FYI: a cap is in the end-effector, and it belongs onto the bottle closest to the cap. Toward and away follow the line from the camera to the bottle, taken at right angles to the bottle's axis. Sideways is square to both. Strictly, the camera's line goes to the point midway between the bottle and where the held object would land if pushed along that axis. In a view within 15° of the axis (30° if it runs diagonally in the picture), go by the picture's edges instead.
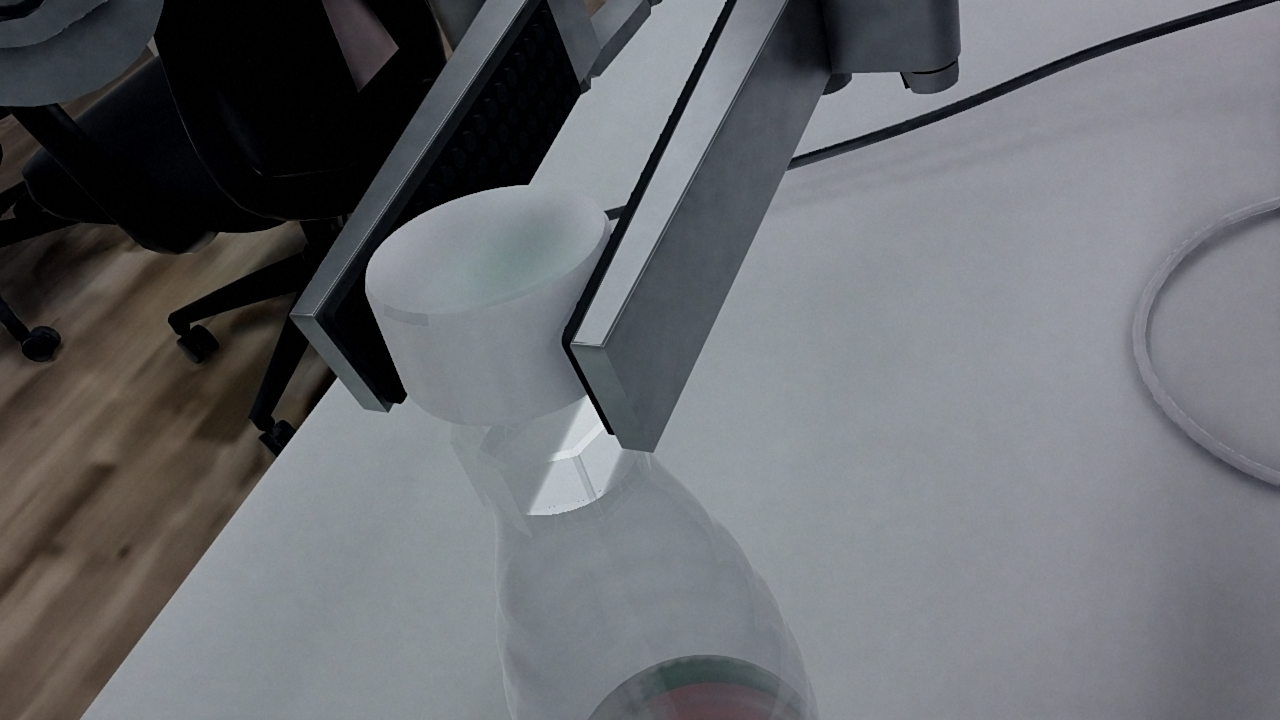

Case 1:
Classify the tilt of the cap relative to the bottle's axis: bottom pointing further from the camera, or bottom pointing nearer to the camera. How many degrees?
6 degrees nearer

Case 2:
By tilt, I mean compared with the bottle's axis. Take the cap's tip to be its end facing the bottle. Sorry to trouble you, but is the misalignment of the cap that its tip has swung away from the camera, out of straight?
No

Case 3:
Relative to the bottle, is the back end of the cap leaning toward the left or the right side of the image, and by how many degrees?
Toward the right side, 5 degrees

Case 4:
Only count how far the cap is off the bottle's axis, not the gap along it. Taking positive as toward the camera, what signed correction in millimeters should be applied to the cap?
+2.3 mm
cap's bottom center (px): x=520, y=355
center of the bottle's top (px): x=538, y=395
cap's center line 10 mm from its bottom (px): x=501, y=297
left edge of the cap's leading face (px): x=409, y=394
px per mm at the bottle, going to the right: 7.0
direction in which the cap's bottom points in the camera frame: [0.19, 0.79, 0.58]
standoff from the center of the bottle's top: 6.4 mm
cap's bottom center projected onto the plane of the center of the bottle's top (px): x=534, y=386
